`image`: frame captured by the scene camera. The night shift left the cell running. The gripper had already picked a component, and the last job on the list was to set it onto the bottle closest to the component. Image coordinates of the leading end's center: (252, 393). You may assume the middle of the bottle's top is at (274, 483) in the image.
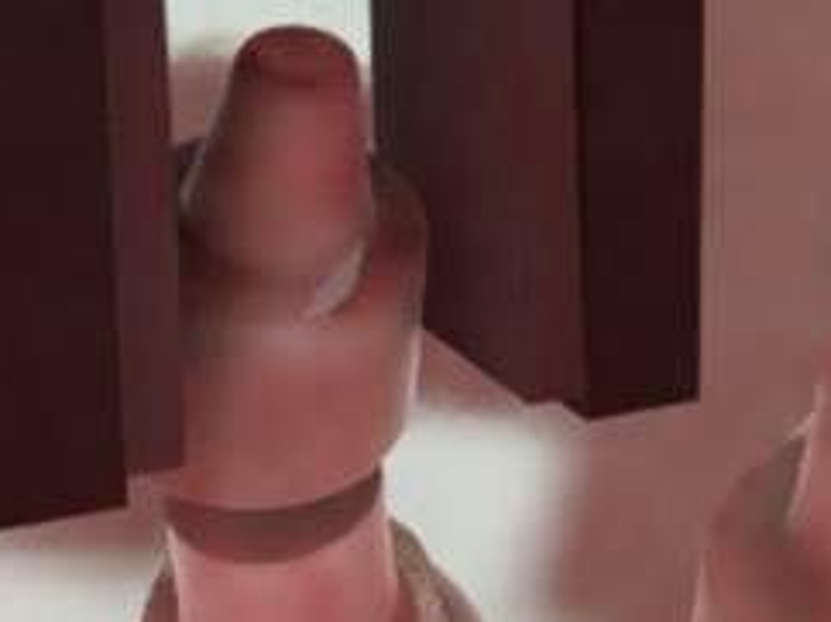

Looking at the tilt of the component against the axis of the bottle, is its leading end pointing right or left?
Left

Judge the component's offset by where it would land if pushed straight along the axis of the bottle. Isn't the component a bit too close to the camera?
No

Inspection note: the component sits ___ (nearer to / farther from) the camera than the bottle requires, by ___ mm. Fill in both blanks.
Farther from, 2.2 mm

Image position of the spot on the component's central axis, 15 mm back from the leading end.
(278, 203)

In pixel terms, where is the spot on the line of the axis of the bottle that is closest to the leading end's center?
(265, 416)

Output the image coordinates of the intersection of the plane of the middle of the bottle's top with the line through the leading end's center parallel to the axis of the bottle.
(261, 460)

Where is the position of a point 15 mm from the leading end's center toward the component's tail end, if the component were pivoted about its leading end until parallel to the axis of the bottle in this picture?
(226, 198)
